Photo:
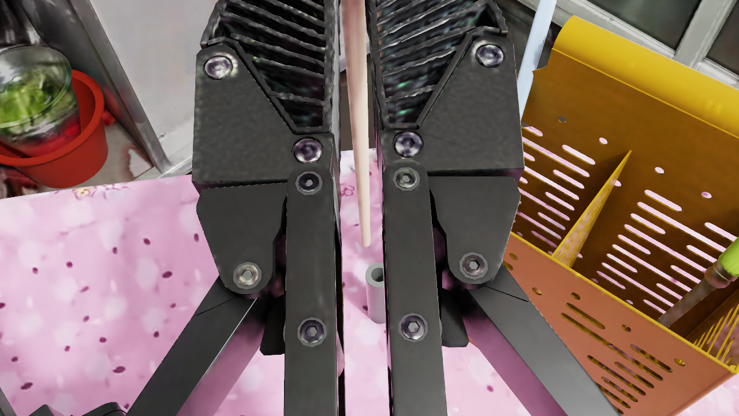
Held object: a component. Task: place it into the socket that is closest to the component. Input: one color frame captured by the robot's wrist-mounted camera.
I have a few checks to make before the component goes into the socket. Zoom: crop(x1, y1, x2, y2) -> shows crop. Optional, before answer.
crop(330, 200, 440, 310)
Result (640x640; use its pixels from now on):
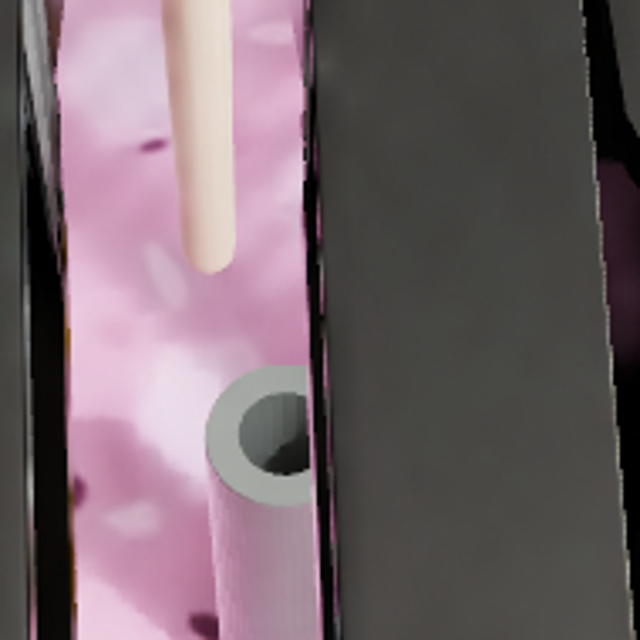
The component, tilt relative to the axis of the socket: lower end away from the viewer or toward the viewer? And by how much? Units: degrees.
6° away
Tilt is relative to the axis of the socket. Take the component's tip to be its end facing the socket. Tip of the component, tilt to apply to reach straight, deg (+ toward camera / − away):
6°
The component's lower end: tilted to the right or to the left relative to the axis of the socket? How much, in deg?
1° left
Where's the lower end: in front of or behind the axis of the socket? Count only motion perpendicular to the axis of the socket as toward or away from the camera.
behind
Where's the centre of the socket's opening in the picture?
(284, 433)
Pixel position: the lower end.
(208, 254)
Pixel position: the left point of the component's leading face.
(182, 255)
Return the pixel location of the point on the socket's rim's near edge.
(287, 475)
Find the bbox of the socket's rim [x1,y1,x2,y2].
[238, 392, 331, 475]
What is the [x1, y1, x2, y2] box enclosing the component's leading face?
[182, 231, 234, 278]
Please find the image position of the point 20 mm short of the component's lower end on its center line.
(203, 156)
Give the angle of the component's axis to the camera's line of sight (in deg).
24
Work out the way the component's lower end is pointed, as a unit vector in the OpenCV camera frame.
[0.02, 0.45, 0.89]
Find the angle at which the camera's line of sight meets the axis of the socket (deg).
27
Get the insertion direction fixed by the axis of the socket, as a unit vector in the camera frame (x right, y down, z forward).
[0.03, 0.55, 0.84]
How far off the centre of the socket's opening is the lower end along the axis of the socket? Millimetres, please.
31.0 mm
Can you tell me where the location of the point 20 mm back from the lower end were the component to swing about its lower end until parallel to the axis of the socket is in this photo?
(199, 133)
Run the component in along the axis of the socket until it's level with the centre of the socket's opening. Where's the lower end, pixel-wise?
(220, 418)
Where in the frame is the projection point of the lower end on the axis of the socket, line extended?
(278, 270)
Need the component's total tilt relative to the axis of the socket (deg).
6
